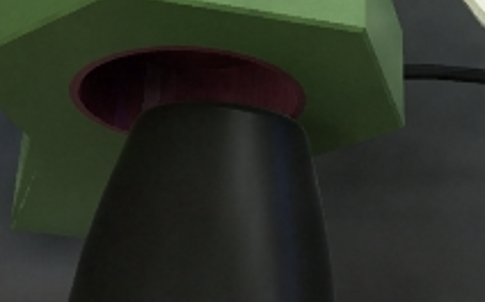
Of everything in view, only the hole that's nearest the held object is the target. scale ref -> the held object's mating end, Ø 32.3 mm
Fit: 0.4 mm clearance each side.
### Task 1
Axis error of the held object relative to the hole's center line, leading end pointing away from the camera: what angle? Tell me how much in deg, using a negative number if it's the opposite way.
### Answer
-9

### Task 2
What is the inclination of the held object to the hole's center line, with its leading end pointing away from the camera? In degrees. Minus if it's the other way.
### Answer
-9

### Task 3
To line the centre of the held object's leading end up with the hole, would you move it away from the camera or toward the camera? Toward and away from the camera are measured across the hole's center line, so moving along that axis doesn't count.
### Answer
away

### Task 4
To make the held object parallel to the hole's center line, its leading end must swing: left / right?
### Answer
left

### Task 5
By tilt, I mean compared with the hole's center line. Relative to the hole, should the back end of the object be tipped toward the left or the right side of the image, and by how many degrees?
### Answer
Toward the right side, 2 degrees
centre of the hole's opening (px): x=188, y=98
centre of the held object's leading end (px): x=222, y=119
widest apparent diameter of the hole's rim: 218 px
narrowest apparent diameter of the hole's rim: 90 px
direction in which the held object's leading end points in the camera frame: [0.07, -0.93, 0.37]
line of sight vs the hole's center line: 66°
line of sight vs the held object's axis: 76°
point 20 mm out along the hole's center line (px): x=179, y=229
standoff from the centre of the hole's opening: 4 mm
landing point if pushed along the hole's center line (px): x=223, y=94
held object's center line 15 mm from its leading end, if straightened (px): x=216, y=218
